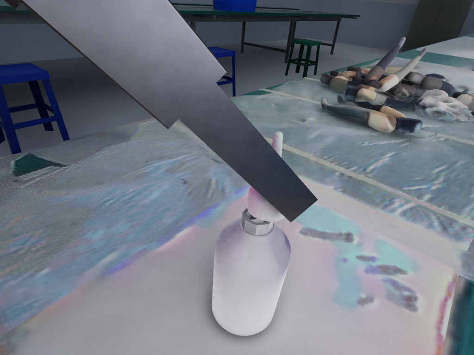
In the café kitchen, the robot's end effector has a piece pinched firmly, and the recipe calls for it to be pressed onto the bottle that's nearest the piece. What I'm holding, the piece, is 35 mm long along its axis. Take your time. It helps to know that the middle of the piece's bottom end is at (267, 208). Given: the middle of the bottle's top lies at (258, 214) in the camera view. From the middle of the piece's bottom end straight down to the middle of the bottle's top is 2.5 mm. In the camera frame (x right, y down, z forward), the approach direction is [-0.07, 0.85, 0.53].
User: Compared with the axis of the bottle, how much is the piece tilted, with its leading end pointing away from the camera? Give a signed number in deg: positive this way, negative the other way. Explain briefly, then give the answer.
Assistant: Leading end at (267, 208)
30 mm back along its center line: (276, 144)
If it were straight, that would be at (278, 140)
The difference has a component of 4.0 px closer to the camera
At about 1.21 px/mm, that's 4.0 / 1.21 = 3.3 mm
Its top leans asin(3.3 / 30) = 6° that way, so its leading end points farther from the camera
Final answer: 6

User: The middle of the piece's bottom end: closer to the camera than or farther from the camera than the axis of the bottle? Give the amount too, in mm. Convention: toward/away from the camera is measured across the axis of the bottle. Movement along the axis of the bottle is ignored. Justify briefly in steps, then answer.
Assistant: Leading end at (267, 208), bottle at (258, 214)
Gap along the axis ≈ 2.5 mm
Pushed straight on, it lands at (266, 213)
Its miss has a component of 2.6 px farther from the camera
Scale that way ≈ 1.55 px/mm
Offset = 2.6 / 1.55 = 1.7 mm
Final answer: farther, 1.7 mm

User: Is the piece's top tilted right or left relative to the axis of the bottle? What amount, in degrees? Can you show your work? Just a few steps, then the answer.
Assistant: Leading end at (267, 208)
30 mm back along its center line: (276, 144)
If it were straight, that would be at (278, 140)
The difference has a component of 1.0 px left
At about 2.95 px/mm, that's 1.0 / 2.95 = 0.3 mm
Its top leans asin(0.3 / 30) = 1° that way, so its leading end points right
Final answer: left, 1 degree

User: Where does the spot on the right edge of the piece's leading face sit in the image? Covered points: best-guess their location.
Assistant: (288, 211)

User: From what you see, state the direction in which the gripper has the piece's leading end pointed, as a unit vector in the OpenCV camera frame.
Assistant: [-0.04, 0.79, 0.62]
